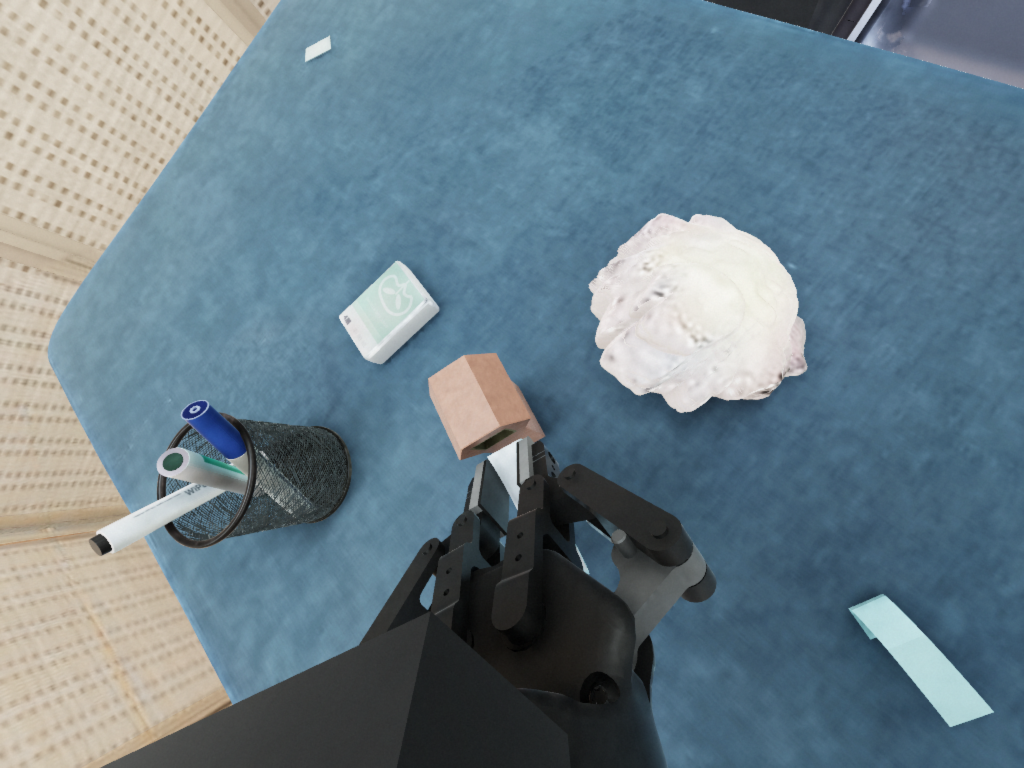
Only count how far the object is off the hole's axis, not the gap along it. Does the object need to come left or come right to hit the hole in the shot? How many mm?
Left, 4 mm
